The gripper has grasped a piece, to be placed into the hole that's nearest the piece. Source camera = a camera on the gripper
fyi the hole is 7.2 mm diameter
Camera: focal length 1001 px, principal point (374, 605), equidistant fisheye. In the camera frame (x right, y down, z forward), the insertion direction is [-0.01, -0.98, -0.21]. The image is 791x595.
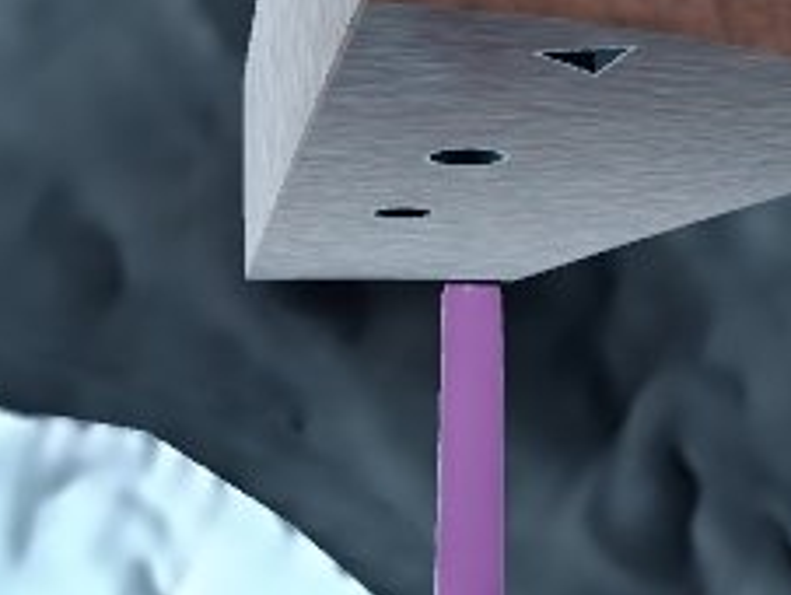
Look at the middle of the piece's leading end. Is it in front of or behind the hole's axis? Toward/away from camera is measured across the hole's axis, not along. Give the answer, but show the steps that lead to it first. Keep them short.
Leading end at (471, 285), hole at (466, 157)
Gap along the axis ≈ 12.9 mm
Pushed straight in, it lands at (469, 149)
Its miss has a component of 8.1 px toward the viewer
Scale that way ≈ 2.46 px/mm
Offset = 8.1 / 2.46 = 3.3 mm
So: in front

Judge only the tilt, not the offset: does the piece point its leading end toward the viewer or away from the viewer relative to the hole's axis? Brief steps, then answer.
If it were straight, the piece would be seen about 84° from end-on
It's seen about 90° from end-on
Its tail end leans 90 - 84 = 6° away from the viewer, so its leading end points toward the viewer
So: toward

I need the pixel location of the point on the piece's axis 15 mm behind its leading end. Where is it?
(471, 445)

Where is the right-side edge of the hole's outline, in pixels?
(504, 157)

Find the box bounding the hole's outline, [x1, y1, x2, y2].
[429, 148, 504, 165]

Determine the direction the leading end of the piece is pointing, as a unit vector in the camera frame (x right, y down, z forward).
[-0.01, -0.95, -0.31]

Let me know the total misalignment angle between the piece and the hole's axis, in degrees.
6
